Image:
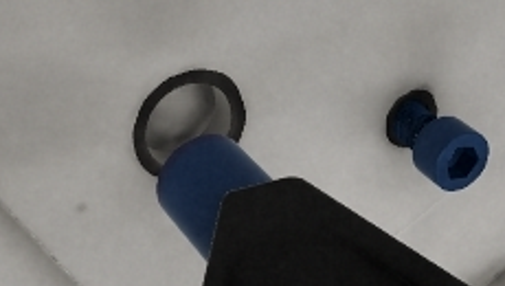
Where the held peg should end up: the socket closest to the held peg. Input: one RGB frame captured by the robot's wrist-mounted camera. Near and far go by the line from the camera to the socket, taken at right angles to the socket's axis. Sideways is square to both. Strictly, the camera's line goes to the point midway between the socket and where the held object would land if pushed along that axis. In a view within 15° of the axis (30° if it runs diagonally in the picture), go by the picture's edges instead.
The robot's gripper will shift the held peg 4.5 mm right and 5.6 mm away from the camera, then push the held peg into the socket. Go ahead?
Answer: Not yet. Tilt the held peg's rear end 4 degrees towards the camera, pivoting on its leading end. Then make that move, and guide it straight in.

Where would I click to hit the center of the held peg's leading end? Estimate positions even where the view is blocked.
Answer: [200, 176]

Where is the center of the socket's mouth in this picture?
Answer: [190, 127]

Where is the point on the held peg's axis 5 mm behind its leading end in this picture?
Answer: [214, 192]

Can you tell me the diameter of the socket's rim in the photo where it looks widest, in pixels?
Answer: 95 px

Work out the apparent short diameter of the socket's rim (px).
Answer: 78 px

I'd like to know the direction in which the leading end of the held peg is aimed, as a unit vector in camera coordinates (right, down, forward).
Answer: [-0.52, -0.50, 0.69]

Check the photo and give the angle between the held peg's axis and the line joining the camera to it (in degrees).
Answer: 42 degrees

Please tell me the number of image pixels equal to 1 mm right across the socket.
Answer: 5.6

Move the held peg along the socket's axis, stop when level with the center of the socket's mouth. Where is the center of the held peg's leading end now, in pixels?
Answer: [154, 125]
